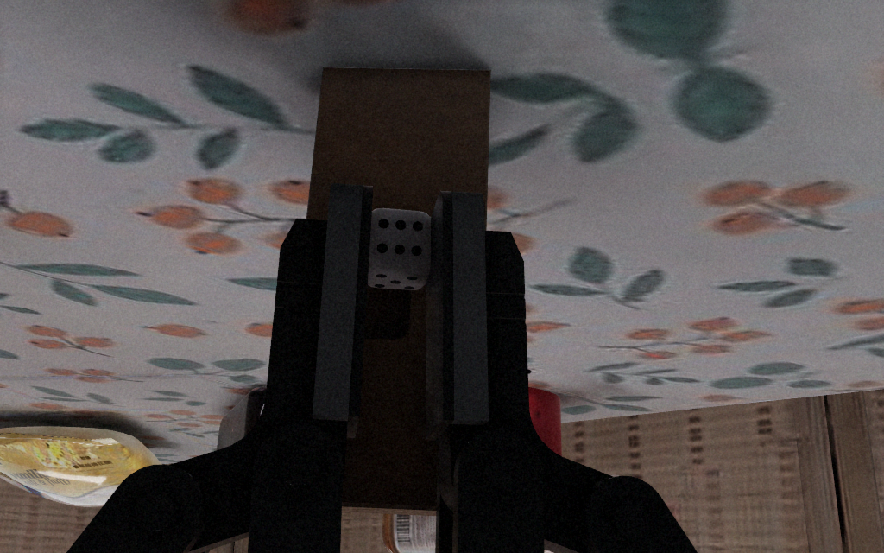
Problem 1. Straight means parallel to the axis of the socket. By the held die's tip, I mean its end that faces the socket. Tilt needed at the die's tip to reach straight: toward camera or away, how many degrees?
Toward, 3°
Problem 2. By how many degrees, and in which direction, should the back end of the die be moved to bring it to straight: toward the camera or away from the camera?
3°, away from the camera
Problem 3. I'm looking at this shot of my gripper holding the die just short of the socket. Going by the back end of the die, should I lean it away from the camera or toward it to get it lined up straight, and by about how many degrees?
Away from the camera, 3°
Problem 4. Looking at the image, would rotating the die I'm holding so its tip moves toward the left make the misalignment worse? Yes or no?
Yes
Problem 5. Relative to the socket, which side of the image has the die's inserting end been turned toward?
Left
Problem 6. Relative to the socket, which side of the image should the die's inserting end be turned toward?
Right
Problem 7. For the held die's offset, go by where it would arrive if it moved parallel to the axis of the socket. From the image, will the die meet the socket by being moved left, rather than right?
Yes
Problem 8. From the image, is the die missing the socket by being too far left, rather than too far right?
No
